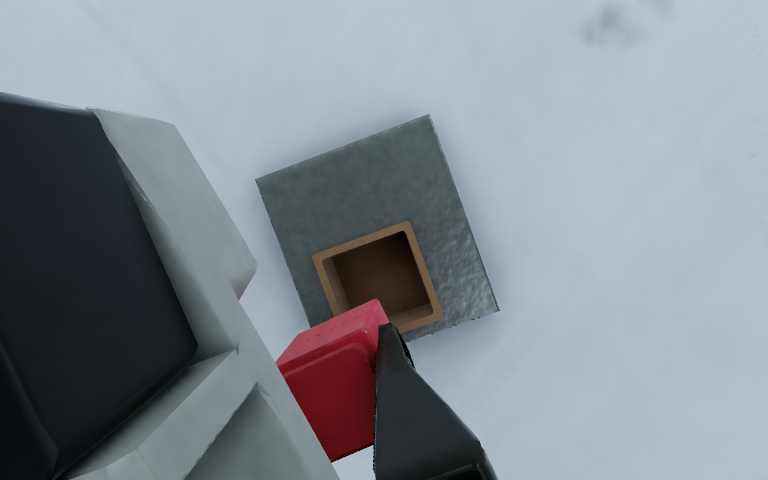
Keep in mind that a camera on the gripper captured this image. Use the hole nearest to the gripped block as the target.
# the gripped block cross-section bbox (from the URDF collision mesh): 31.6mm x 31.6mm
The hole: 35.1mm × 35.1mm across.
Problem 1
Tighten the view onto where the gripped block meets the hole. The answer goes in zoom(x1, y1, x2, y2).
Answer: zoom(180, 90, 570, 480)
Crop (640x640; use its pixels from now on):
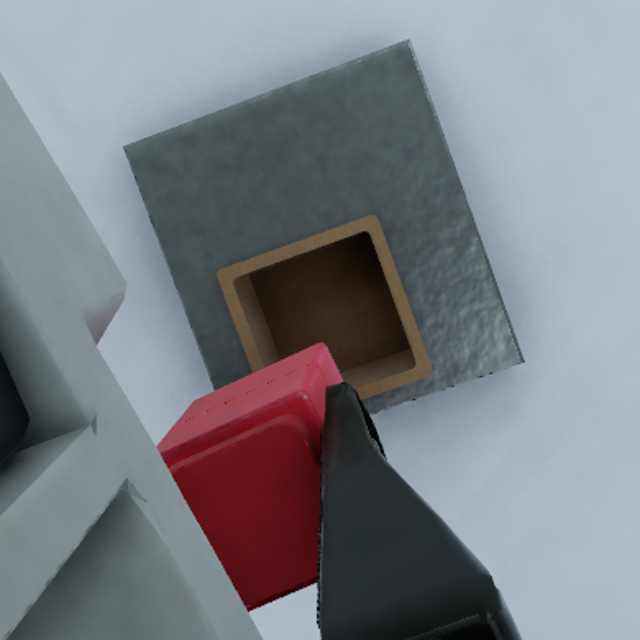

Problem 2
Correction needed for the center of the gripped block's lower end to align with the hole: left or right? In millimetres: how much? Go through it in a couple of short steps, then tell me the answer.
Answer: Leading end at (289, 438), hole at (324, 322)
Gap along the axis ≈ 30.5 mm
Pushed straight in, it lands at (302, 402)
Its miss has a component of 22.3 px left
Scale that way ≈ 4.12 px/mm
Offset = 22.3 / 4.12 = 5.4 mm
So: 5.4 mm right

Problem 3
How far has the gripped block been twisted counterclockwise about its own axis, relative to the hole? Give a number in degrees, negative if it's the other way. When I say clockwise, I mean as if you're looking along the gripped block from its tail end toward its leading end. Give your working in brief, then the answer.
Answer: Across its leading end, its midline runs from (256, 371) to (322, 504)
Matched to the hole, that would run from (262, 368) to (315, 507)
So it's rolled about 6° counterclockwise
So: 6

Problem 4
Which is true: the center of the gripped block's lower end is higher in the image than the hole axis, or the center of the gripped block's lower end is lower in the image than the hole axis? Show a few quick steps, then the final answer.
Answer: Leading end at (289, 438), hole at (324, 322)
Gap along the axis ≈ 30.5 mm
Pushed straight in, it lands at (302, 402)
Its miss has a component of 80.0 px toward the bottom of the picture
Scale that way ≈ 4.08 px/mm
Offset = 80.0 / 4.08 = 19.6 mm
So: Lower
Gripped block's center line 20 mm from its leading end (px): (275, 473)
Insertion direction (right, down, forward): [0.05, -0.07, 1.00]
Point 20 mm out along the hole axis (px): (318, 337)
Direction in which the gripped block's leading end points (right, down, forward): [0.08, -0.11, 0.99]
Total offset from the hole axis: 20.3 mm
